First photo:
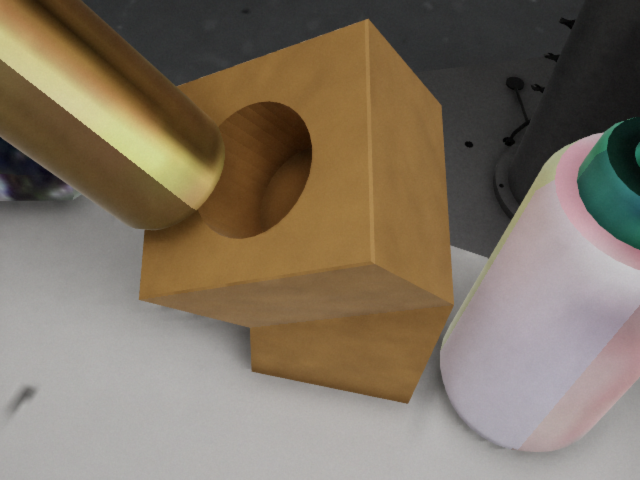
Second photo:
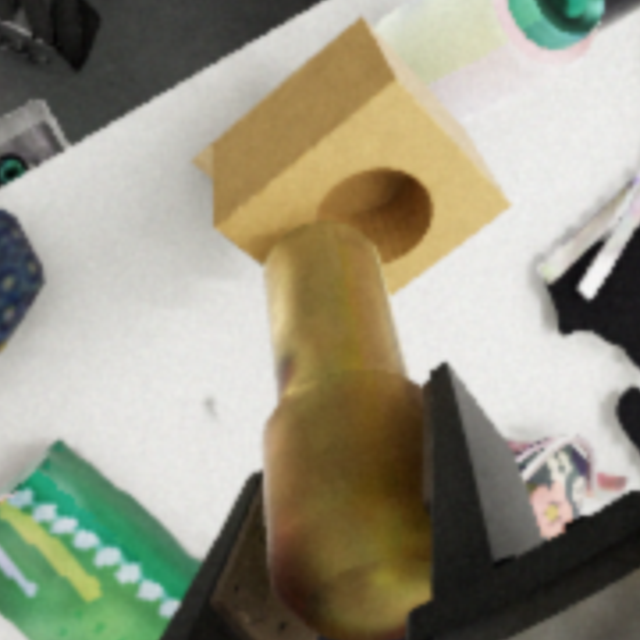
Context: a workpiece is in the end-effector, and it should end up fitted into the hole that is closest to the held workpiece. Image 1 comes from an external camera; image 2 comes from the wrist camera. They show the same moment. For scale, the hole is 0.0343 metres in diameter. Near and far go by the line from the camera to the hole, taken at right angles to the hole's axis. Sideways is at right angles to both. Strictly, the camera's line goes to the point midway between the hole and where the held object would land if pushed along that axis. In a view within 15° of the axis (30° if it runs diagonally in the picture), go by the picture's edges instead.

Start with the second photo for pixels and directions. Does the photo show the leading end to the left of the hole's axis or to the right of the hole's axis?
Left

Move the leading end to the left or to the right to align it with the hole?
Right

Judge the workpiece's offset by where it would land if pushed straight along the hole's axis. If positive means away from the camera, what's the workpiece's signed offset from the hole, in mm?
+8.1 mm

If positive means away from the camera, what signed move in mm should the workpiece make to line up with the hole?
-8.1 mm

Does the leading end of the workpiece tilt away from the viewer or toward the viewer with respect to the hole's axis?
Away
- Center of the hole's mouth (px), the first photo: (250, 168)
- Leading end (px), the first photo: (171, 173)
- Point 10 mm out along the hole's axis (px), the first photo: (223, 153)
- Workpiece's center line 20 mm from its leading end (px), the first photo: (116, 127)
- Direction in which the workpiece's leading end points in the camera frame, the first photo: [0.43, 0.42, 0.80]
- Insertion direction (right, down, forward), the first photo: [0.51, 0.26, 0.82]
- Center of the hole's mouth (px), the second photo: (374, 219)
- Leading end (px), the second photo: (321, 269)
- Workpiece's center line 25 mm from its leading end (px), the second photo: (329, 317)
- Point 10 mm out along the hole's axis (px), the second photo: (381, 240)
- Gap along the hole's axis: 5.5 mm
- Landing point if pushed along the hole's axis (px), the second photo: (318, 257)
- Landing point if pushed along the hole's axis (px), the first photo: (186, 180)
